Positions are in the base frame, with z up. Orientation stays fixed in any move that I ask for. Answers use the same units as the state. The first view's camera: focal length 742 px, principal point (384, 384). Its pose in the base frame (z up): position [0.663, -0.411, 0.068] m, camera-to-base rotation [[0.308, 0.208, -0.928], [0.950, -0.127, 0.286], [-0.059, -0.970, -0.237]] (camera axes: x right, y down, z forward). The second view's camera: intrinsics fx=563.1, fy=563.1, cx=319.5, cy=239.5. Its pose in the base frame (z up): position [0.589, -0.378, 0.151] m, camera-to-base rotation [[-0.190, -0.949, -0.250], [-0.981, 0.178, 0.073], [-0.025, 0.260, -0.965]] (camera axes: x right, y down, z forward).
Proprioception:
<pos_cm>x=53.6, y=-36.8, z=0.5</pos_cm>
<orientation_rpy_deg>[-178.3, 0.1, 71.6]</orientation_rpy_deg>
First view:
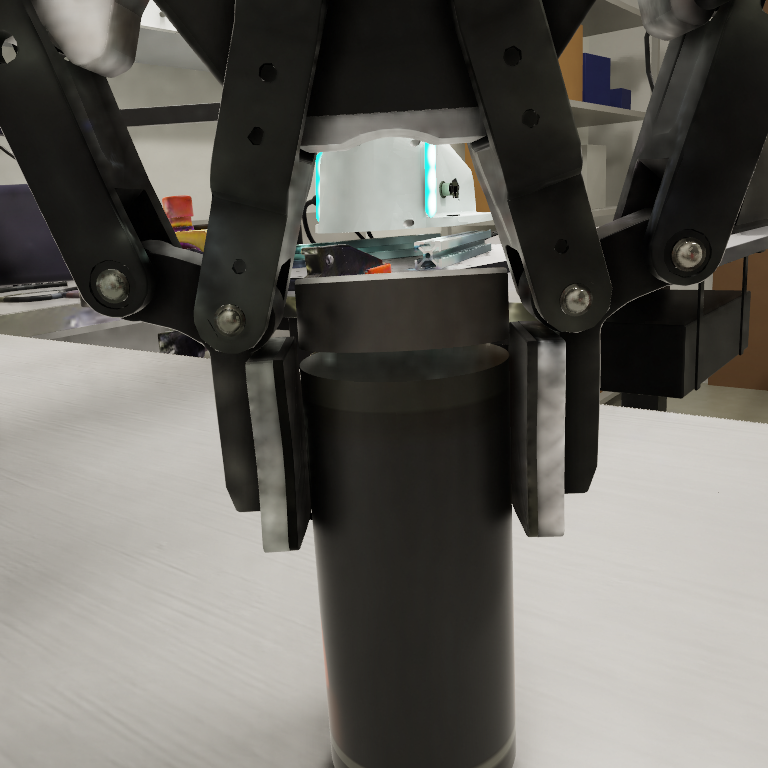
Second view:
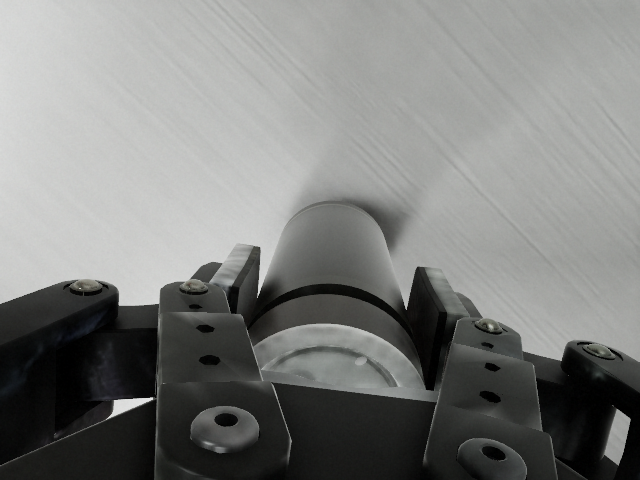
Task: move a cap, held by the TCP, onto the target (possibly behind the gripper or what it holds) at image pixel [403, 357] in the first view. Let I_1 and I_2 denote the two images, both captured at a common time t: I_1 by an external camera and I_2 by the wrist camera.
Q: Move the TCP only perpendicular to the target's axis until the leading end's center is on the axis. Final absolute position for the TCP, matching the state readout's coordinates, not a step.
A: x=53.6, y=-36.8, z=0.5

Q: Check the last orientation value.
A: [-178.3, 0.1, 71.6]
